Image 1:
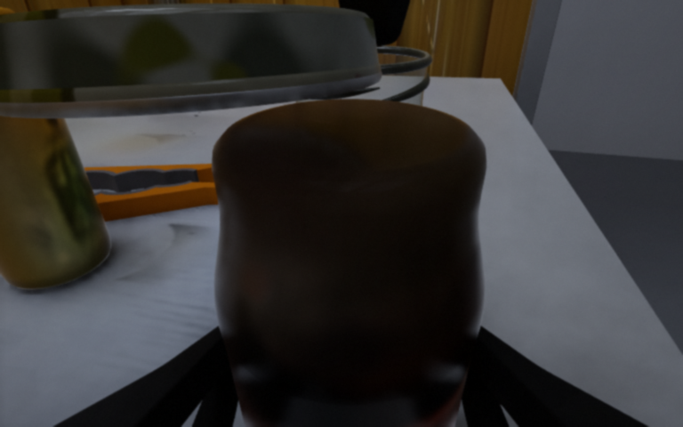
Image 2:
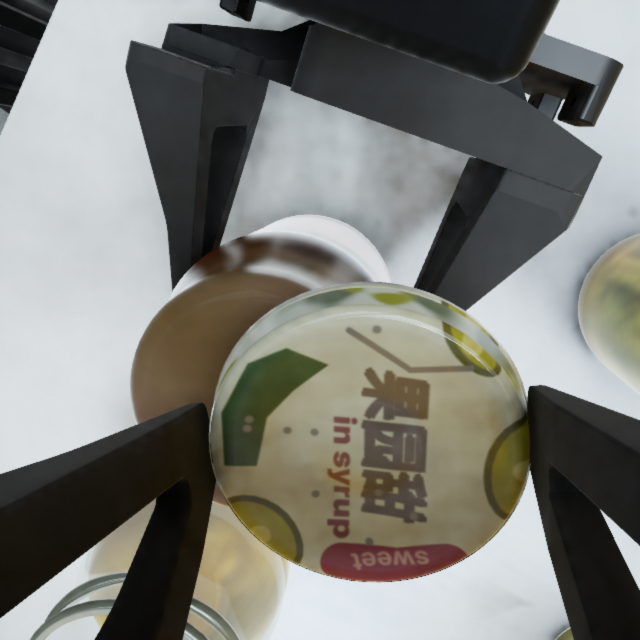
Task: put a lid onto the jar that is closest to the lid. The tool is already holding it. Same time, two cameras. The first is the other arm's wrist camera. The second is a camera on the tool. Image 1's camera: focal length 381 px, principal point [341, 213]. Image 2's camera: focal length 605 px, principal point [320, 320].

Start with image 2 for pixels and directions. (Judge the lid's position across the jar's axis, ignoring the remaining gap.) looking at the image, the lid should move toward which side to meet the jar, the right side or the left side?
the left side

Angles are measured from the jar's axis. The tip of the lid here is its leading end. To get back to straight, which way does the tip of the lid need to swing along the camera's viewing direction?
Away from the camera

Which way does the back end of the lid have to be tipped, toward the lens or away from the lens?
Toward the lens

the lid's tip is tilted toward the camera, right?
yes
